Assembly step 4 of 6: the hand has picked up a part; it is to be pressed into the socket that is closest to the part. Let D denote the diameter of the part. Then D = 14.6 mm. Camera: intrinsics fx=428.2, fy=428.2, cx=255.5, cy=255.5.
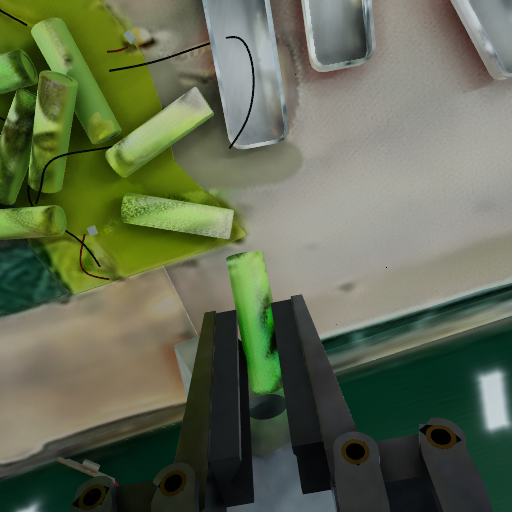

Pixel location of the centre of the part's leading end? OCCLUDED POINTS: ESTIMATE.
(270, 389)
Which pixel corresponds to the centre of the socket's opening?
(266, 406)
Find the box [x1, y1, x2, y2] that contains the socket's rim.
[246, 394, 286, 419]
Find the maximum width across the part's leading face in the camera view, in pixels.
39 px
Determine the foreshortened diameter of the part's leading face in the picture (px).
9 px
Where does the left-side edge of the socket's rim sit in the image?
(246, 410)
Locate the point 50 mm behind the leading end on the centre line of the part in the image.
(245, 258)
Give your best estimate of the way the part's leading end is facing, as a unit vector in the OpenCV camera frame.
[0.19, 0.98, -0.07]
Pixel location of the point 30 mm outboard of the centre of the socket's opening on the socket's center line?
(251, 332)
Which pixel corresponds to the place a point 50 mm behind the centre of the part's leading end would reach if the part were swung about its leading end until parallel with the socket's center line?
(245, 263)
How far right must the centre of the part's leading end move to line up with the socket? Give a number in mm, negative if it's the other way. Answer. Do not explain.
-2.8
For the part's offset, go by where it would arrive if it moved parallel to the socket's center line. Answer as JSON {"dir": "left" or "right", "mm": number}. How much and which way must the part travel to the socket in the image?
{"dir": "left", "mm": 2.8}
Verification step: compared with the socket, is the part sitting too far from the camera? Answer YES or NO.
YES
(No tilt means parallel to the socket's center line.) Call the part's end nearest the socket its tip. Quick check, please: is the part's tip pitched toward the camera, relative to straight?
Yes
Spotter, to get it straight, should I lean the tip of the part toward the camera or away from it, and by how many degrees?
Away from the camera, 19°
